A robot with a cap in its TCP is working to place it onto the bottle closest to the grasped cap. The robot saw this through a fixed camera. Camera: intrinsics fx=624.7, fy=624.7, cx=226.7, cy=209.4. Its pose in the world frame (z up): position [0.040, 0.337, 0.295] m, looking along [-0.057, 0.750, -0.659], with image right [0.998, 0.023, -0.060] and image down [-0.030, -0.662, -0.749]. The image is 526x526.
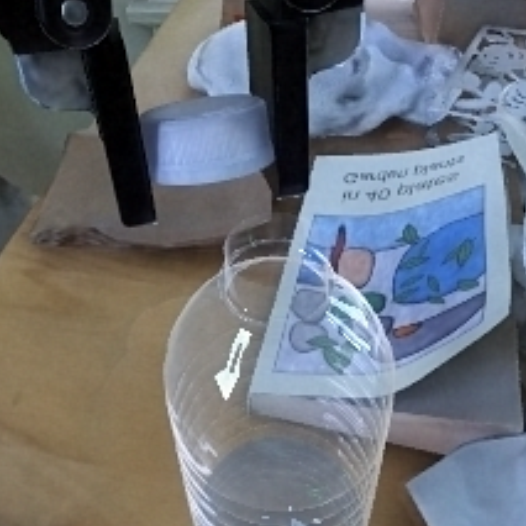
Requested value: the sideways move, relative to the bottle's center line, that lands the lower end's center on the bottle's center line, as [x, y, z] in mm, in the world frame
[13.6, -4.3, 0.0]
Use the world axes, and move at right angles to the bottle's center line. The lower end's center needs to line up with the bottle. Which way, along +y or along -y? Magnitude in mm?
4.3 mm -y
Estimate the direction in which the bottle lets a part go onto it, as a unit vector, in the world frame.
[0.00, 0.00, -1.00]
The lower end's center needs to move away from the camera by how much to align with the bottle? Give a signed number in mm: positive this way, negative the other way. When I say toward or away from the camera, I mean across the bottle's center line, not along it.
-4.8
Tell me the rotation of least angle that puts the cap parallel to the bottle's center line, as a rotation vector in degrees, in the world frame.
[22, 5, 0]
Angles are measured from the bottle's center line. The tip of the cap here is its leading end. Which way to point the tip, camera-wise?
Away from the camera.
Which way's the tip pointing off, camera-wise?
Toward the camera.
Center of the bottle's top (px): (276, 276)
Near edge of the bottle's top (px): (281, 324)
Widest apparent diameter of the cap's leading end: 136 px
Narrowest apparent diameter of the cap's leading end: 35 px
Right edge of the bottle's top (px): (336, 273)
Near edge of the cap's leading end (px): (204, 184)
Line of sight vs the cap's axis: 75°
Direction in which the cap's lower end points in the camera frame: [0.13, 0.93, 0.33]
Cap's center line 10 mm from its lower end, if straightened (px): (205, 123)
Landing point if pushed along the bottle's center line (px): (219, 265)
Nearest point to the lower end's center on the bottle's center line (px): (275, 174)
